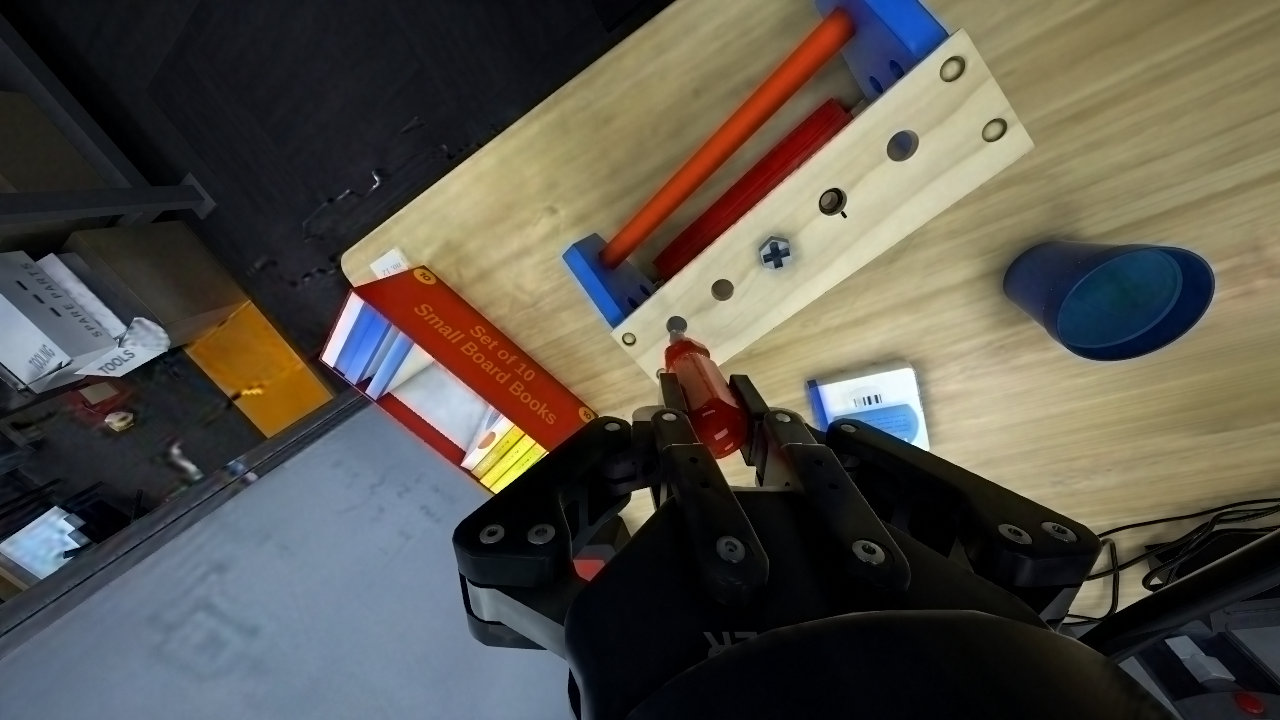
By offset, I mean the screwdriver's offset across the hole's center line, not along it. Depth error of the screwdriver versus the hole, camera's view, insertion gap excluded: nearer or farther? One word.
nearer
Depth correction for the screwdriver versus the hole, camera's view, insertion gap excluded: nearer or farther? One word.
farther
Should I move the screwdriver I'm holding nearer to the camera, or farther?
I should move it farther.
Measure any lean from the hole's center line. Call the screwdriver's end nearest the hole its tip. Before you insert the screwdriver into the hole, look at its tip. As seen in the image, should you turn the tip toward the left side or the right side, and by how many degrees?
The right side, 12 degrees
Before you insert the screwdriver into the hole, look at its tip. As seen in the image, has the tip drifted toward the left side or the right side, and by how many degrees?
The left side, 12 degrees
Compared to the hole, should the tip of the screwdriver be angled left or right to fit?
Right.
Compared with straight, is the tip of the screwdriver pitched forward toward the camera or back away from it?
The tip is pitched back away from the camera.
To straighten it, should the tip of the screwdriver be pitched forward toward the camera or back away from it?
The tip should be pitched forward toward the camera.
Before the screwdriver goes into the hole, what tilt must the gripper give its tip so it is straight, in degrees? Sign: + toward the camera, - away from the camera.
+10°
